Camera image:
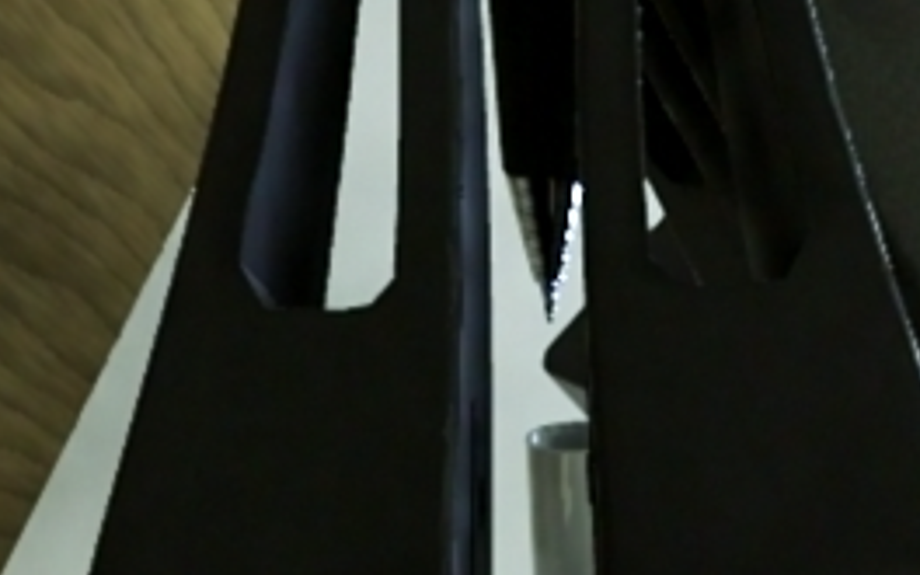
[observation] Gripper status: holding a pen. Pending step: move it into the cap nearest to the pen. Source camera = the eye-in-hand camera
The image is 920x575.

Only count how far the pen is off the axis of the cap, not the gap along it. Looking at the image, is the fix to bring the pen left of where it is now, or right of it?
The fix is to bring it right.
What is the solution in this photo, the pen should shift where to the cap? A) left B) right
B
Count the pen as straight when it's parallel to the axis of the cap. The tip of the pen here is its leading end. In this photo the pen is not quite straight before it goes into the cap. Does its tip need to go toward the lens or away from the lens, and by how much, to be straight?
Toward the lens, 9°
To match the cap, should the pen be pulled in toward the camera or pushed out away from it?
Pushed out
